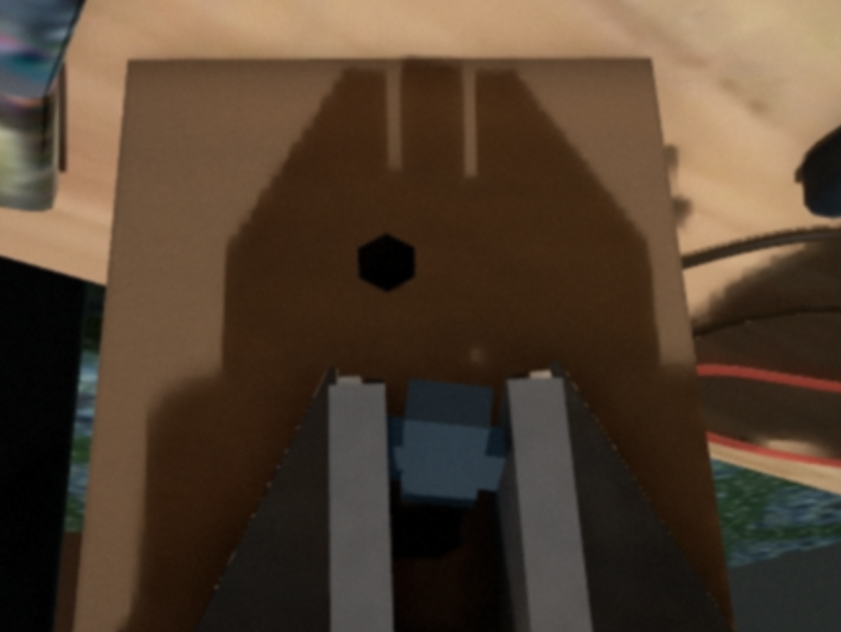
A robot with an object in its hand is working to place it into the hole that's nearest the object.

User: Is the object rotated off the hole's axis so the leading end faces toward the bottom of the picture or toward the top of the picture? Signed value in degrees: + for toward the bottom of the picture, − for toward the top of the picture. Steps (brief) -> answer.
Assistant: Leading end at (439, 484)
20 mm back along its center line: (447, 415)
If it were straight, that would be at (446, 432)
The difference has a component of 16.9 px toward the top of the picture
At about 8.82 px/mm, that's 16.9 / 8.82 = 1.9 mm
Its back end leans asin(1.9 / 20) = 5° that way, so its leading end points toward the bottom of the picture
Answer: 5
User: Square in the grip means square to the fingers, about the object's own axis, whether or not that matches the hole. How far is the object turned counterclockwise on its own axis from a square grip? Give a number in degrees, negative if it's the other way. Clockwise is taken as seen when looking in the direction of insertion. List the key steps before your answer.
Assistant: Across its leading end, its midline runs from (403, 480) to (476, 488)
Square in the fingers, that would run from (402, 486) to (476, 483)
So it's rolled about 9° clockwise
Answer: -9
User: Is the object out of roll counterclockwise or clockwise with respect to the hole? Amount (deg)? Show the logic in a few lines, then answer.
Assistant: Across its leading end, its midline runs from (403, 480) to (476, 488)
Matched to the hole, that would run from (402, 485) to (476, 483)
So it's rolled about 8° clockwise
Answer: 8° clockwise
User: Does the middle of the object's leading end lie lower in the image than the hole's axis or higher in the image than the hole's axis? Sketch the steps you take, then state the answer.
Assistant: Leading end at (439, 484), hole at (392, 522)
Gap along the axis ≈ 8.5 mm
Pushed straight in, it lands at (437, 503)
Its miss has a component of 19.7 px toward the top of the picture
Scale that way ≈ 7.67 px/mm
Offset = 19.7 / 7.67 = 2.6 mm
Answer: Higher
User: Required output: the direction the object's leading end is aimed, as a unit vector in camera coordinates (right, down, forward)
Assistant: [-0.07, 0.53, 0.85]
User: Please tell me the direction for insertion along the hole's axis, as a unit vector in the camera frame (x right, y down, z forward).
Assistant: [-0.07, 0.44, 0.89]
